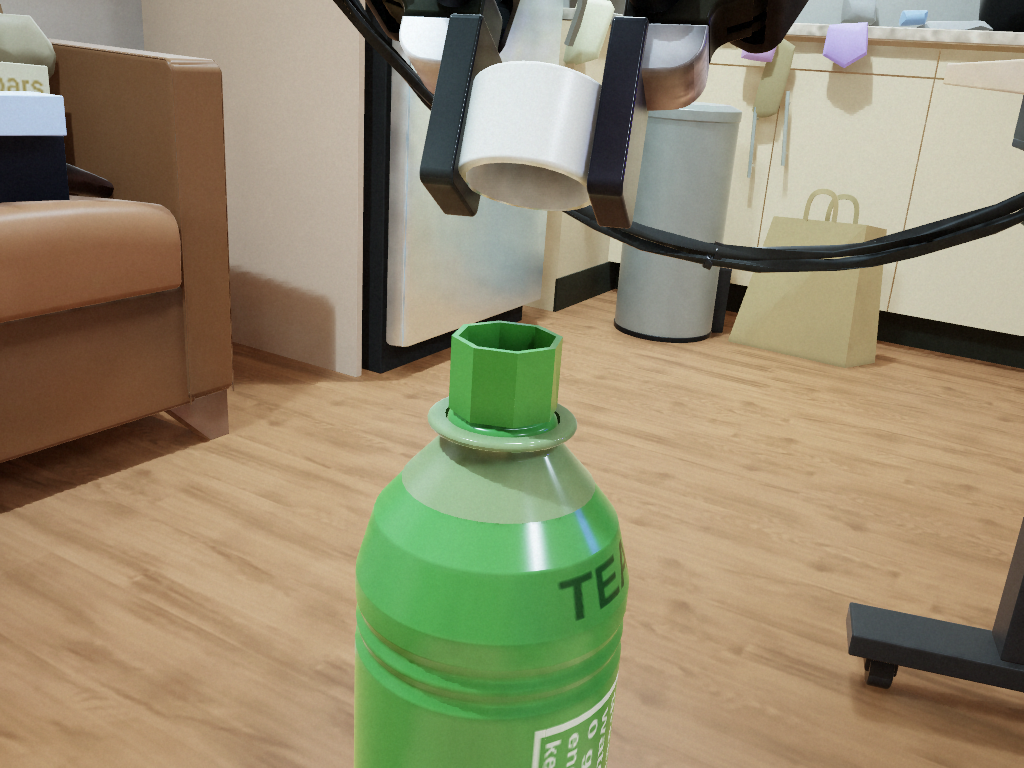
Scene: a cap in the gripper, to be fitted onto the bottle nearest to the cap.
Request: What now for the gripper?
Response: Swing the cap's rear end 6° left and 27° closer to the camera, pivoting on its bottom. Shift the cap 2.1 mm left. Then slide it straight on.

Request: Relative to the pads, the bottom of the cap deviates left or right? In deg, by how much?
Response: 0°

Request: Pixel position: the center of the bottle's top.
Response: (507, 336)

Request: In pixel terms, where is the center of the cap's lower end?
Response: (527, 187)

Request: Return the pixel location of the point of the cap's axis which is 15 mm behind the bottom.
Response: (539, 119)

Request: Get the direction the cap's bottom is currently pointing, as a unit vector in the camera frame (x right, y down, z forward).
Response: [-0.16, 0.98, -0.12]

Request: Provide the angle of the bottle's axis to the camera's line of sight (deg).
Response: 74

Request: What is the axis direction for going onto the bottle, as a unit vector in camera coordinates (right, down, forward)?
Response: [-0.06, 0.94, 0.33]

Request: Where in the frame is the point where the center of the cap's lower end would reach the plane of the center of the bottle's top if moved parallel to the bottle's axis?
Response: (517, 336)

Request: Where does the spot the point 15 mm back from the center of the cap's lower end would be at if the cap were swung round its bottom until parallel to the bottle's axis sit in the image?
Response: (532, 112)

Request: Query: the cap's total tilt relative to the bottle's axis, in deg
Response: 27
